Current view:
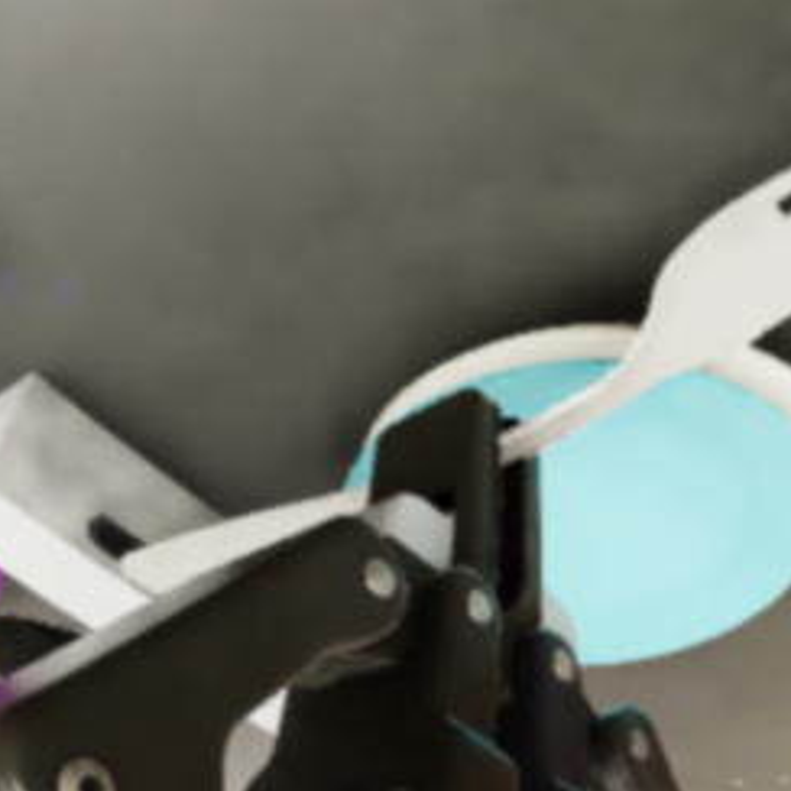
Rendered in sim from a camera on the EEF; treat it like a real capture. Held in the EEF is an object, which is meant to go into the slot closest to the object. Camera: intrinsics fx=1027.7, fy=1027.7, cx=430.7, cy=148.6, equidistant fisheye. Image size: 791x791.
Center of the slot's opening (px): [132, 553]
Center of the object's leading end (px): [138, 580]
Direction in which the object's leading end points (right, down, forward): [-0.77, 0.49, 0.42]
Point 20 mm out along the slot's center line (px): [190, 530]
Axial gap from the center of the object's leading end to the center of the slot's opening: 2 mm
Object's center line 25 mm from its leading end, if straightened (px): [213, 553]
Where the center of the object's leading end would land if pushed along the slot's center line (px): [133, 581]
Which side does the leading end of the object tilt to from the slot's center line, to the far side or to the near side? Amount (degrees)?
0.7 deg to the near side
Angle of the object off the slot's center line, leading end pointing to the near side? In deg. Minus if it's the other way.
0.7
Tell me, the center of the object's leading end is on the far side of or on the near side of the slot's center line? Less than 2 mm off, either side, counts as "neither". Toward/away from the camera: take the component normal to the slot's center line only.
Near side
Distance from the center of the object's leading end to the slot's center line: 7 mm
